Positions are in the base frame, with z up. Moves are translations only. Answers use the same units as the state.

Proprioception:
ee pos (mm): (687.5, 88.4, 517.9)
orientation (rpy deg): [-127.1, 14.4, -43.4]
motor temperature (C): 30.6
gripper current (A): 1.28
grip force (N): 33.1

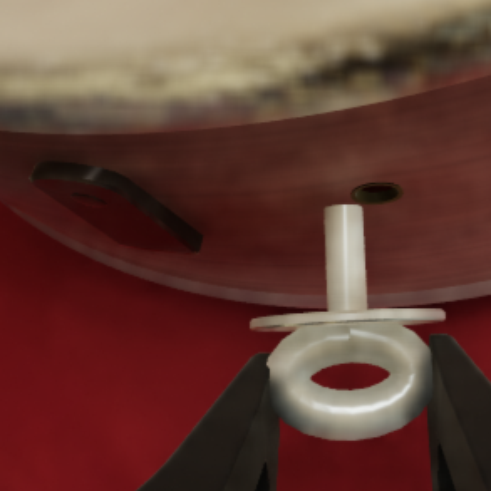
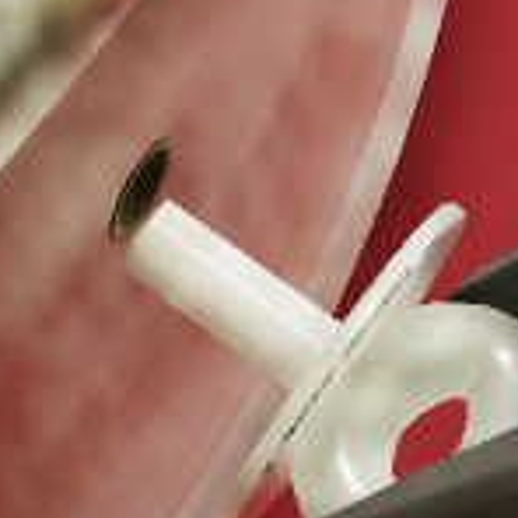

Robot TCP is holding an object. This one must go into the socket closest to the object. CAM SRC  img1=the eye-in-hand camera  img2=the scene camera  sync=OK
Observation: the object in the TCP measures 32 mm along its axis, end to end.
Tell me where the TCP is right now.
(687.5, 88.4, 517.9)
